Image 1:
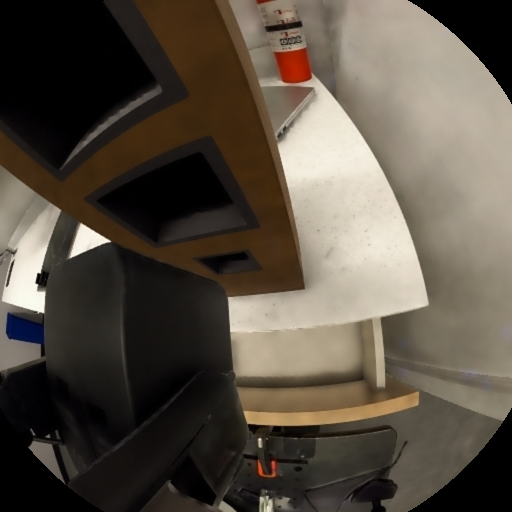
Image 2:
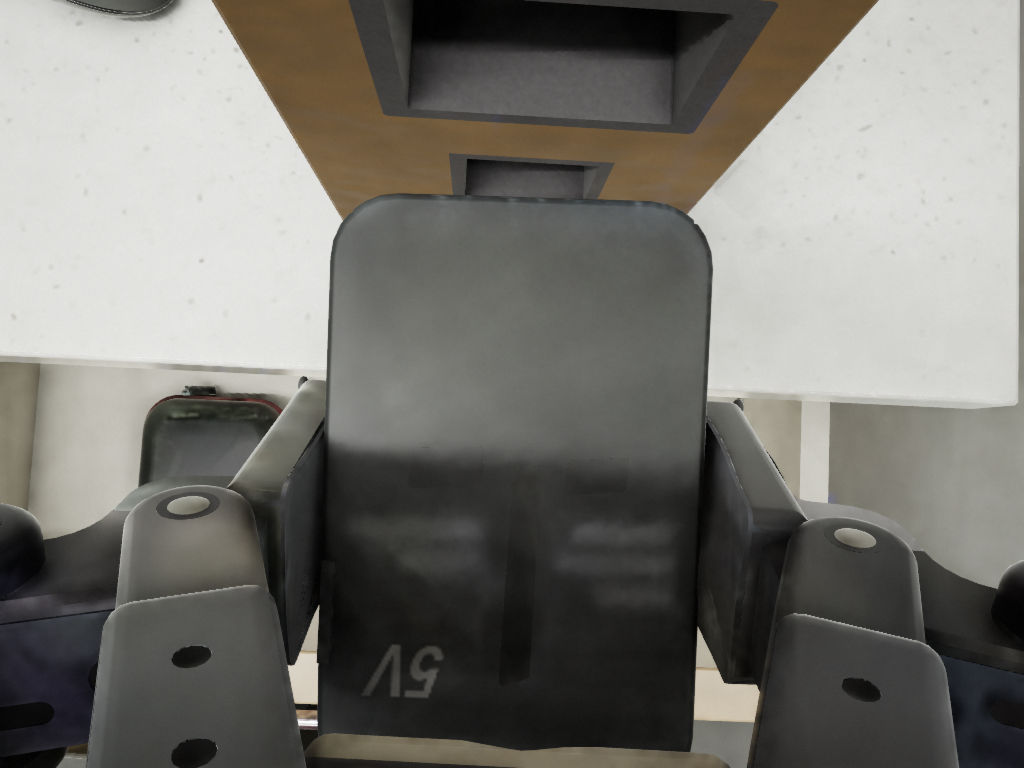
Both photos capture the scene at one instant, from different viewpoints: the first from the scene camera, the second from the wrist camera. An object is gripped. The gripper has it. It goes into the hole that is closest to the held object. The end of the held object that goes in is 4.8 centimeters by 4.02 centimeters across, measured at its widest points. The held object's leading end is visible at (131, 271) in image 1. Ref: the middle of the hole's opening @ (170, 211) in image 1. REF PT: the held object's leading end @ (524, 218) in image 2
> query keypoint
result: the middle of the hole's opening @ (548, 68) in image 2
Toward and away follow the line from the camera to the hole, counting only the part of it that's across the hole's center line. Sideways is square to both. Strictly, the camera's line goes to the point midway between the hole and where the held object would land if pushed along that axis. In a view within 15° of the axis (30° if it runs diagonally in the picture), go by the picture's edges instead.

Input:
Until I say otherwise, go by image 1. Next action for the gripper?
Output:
Tilt the object's rear end 4.9 deg left and 3.7 deg closer to the camera, pivoting on its leading end. Shift the object 10 mm right and 5 mm farther from the camera. Then push it straight in.

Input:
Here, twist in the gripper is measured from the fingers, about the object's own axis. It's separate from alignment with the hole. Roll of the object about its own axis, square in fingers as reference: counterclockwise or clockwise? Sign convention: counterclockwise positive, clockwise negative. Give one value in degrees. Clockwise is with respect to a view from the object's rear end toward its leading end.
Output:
-0.4
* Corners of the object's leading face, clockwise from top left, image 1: (51, 264), (117, 234), (218, 276), (137, 286)
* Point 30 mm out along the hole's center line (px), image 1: (158, 288)
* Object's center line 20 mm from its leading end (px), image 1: (130, 339)
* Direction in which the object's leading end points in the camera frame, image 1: [-0.08, -0.95, 0.30]
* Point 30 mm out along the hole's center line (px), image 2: (540, 252)
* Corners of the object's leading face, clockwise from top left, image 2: (365, 186), (690, 199), (640, 242), (403, 232)
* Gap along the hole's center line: 27 mm
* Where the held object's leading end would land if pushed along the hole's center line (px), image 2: (532, 36)
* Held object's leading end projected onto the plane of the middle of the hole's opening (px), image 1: (148, 198)
